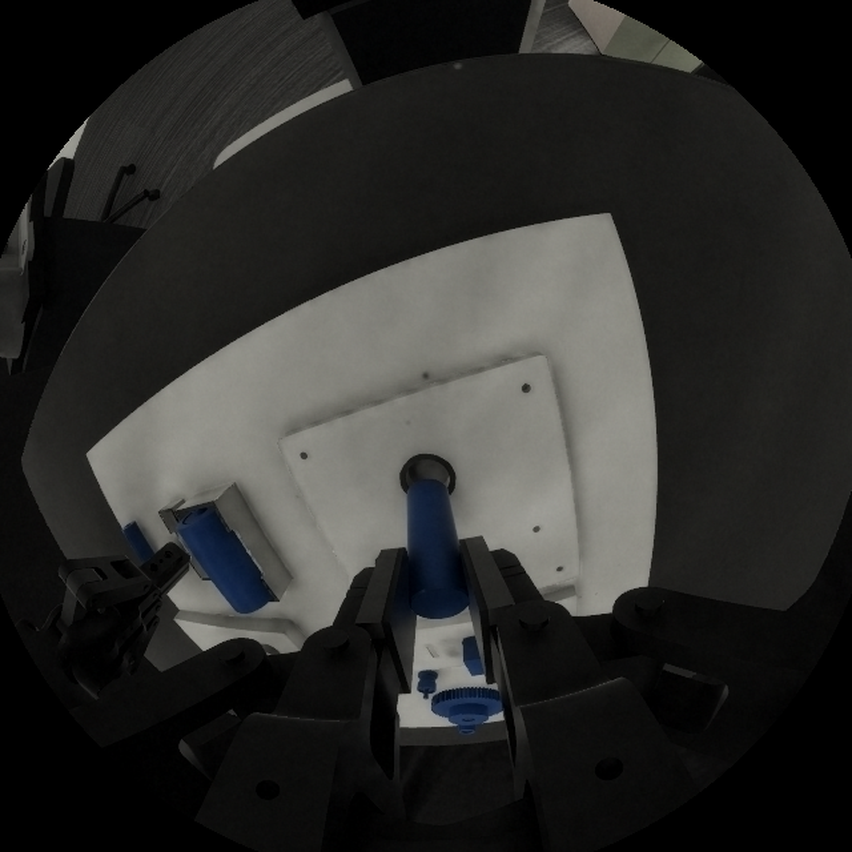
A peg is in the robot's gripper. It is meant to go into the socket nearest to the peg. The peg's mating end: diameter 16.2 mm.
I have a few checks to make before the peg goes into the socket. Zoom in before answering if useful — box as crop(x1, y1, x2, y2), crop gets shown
crop(300, 390, 530, 620)
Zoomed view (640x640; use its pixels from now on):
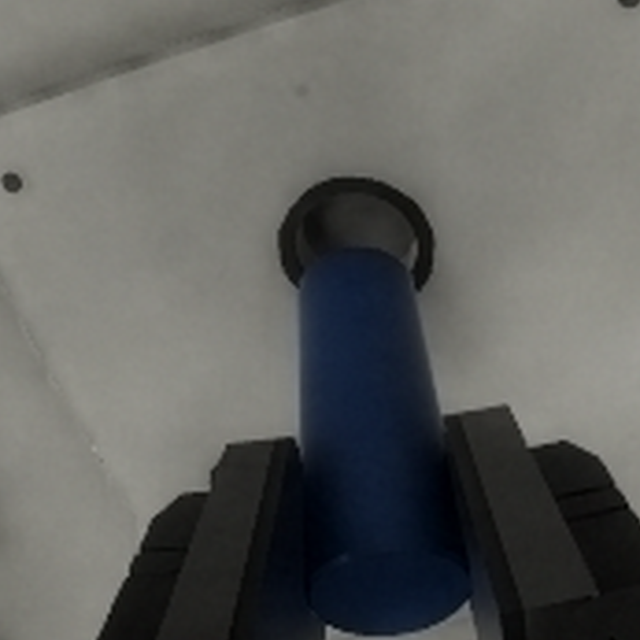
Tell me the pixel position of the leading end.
(355, 293)
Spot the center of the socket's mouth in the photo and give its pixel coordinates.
(355, 249)
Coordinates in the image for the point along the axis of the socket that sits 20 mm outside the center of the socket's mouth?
(343, 326)
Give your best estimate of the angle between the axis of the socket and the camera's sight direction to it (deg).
28
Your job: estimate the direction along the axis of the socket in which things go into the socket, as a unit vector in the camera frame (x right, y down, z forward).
[0.08, -0.31, 0.95]
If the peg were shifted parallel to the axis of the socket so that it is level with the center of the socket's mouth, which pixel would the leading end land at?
(358, 277)
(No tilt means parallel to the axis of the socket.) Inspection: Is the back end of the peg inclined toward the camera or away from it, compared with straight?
The back end is inclined 5° away from the camera.
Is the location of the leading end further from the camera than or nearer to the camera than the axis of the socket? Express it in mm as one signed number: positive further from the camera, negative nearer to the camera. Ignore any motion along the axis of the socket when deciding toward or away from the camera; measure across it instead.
4.5
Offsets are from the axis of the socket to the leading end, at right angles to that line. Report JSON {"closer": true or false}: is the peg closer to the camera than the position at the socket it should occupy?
{"closer": false}
